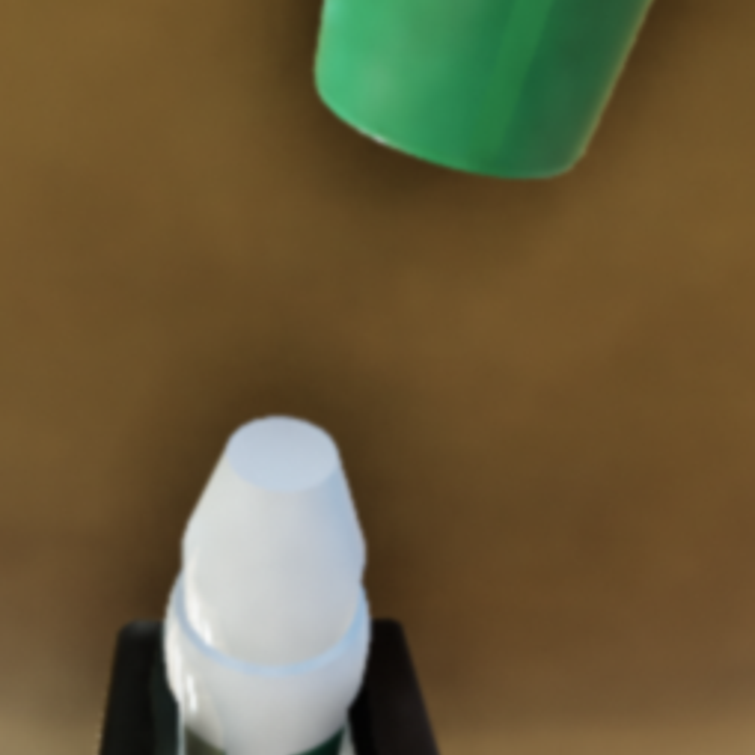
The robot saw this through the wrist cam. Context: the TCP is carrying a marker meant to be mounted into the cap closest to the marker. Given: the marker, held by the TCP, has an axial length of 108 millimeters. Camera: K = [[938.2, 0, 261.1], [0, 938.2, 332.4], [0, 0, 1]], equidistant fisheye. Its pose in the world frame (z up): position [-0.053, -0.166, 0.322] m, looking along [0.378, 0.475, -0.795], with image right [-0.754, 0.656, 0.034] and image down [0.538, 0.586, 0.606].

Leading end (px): (282, 452)
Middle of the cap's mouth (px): (449, 111)
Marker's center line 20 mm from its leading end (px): (267, 623)
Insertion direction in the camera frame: [0.18, -0.79, -0.59]
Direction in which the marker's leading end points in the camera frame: [0.05, -0.82, -0.57]
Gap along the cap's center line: 27.1 mm
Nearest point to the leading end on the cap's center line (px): (342, 448)
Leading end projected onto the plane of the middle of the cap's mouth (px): (376, 104)
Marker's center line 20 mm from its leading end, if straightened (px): (236, 614)
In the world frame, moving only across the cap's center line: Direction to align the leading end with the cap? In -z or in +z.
-z
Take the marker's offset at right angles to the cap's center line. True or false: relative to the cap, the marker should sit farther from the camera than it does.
True
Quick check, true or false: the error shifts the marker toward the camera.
True
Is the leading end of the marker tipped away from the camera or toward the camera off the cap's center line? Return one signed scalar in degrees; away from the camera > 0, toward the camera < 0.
0
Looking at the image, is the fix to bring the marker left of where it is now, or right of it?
The fix is to bring it right.
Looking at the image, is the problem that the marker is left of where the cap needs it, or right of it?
It's left of it.
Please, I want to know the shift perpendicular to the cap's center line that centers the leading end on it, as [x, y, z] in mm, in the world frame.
[-2.8, 3.6, -1.1]
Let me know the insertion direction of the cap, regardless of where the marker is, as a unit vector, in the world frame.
[-0.78, -0.62, 0.00]
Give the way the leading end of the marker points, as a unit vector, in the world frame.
[-0.69, -0.72, -0.04]
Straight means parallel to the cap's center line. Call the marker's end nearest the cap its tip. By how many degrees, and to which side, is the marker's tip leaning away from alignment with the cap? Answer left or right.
8 degrees, left
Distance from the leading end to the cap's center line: 4.7 mm
